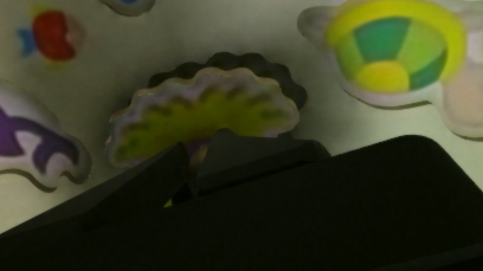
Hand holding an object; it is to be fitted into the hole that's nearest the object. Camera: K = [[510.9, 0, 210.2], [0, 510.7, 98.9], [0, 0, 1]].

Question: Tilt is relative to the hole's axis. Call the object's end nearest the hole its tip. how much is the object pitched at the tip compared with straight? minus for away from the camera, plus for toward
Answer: +10.3°

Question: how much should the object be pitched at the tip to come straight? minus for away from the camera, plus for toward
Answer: -10.3°

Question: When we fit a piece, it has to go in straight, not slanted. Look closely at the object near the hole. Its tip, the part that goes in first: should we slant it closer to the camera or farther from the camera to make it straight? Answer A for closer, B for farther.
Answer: B

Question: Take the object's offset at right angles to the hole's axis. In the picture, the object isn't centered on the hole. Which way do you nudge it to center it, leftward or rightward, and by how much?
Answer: Rightward, 4.0 mm

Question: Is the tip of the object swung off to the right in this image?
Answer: No.

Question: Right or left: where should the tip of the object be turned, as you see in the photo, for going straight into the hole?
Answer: right
